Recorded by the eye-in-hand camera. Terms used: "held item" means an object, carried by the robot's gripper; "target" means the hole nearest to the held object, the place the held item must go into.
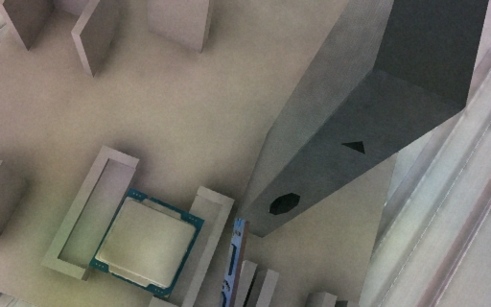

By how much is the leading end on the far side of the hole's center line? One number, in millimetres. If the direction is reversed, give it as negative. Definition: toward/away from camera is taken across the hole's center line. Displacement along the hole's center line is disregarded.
-13.3
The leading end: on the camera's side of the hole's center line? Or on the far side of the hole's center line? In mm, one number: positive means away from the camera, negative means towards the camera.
-13.3
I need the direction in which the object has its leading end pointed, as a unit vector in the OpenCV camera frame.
[0.19, -0.97, 0.13]
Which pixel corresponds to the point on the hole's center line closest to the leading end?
(270, 239)
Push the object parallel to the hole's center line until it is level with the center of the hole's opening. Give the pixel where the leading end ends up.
(255, 182)
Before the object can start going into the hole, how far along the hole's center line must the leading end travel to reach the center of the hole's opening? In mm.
12.6 mm
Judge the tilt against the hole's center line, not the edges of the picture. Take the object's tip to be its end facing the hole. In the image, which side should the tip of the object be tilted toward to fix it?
Right
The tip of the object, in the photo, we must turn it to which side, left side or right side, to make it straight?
right
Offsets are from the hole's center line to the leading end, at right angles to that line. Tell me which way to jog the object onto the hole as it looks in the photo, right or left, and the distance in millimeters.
Right, 10.8 millimeters
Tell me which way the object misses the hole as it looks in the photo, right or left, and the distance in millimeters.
Left, 10.8 millimeters
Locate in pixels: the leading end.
(241, 219)
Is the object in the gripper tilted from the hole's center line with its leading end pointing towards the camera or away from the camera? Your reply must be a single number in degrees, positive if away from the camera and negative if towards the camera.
-13
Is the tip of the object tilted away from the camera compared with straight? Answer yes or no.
no
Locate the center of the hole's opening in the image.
(282, 205)
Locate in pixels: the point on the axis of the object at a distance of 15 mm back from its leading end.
(232, 268)
